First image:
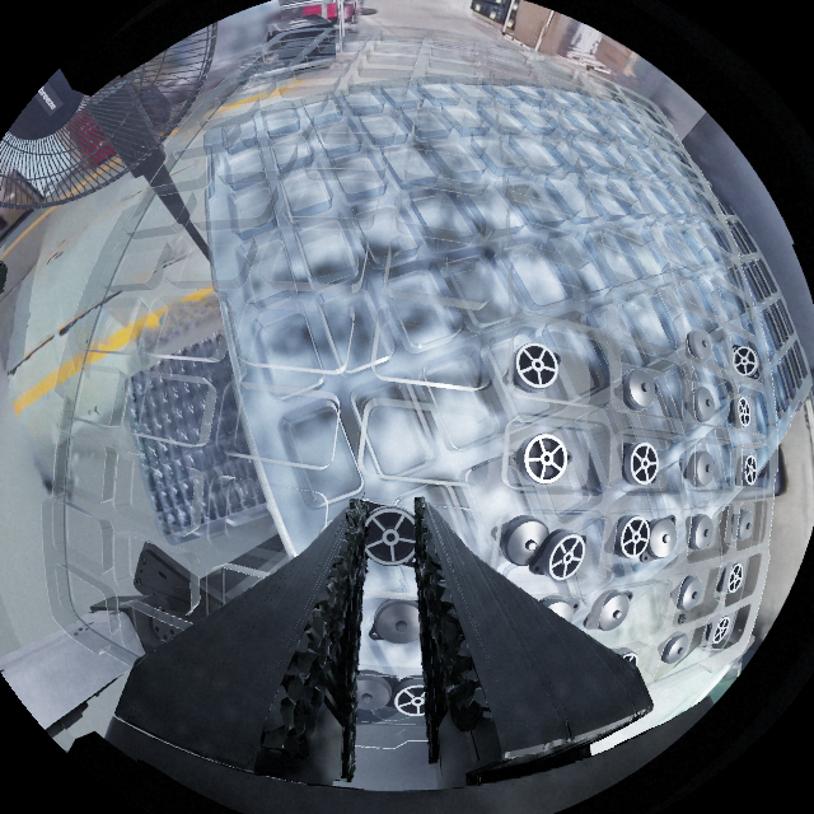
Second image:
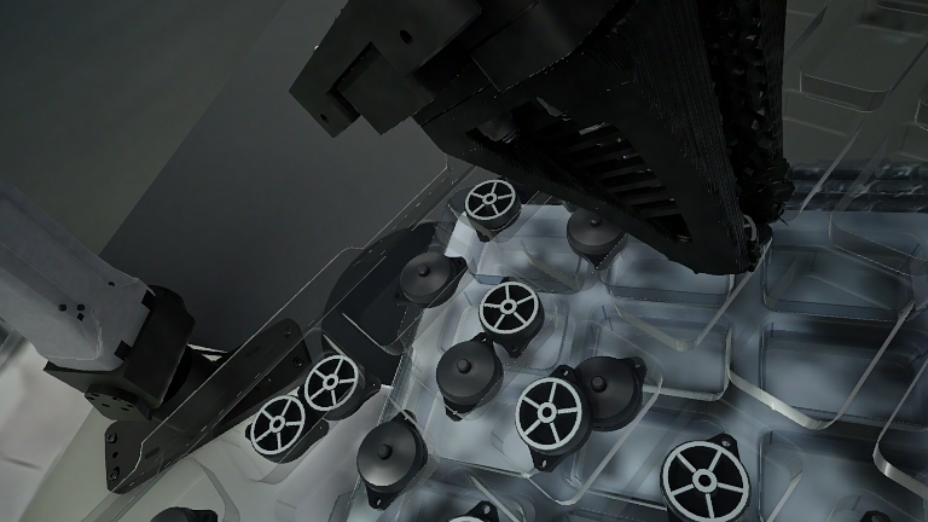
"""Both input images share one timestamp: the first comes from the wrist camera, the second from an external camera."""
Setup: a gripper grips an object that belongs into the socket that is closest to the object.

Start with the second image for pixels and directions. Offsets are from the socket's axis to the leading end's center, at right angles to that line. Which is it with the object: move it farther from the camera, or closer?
Move it closer to the camera, 5.4 mm.
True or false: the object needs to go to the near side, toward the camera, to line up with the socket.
True
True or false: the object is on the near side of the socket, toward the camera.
False
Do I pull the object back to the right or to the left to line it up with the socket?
left
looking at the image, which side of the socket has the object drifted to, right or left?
right
